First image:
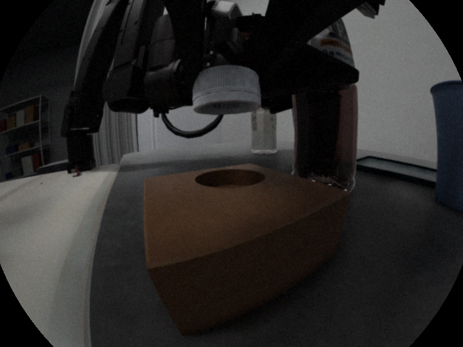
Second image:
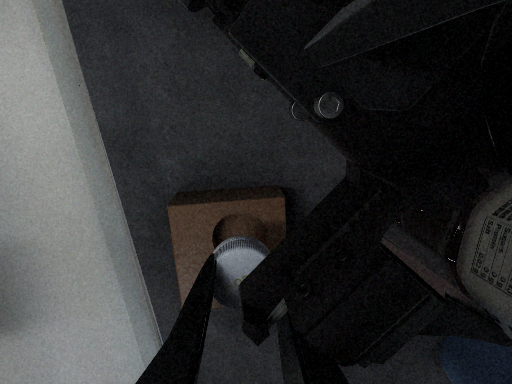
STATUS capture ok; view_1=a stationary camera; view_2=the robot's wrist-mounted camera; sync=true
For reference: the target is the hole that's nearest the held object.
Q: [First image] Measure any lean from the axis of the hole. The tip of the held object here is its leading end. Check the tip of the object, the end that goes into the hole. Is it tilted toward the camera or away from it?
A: Toward the camera
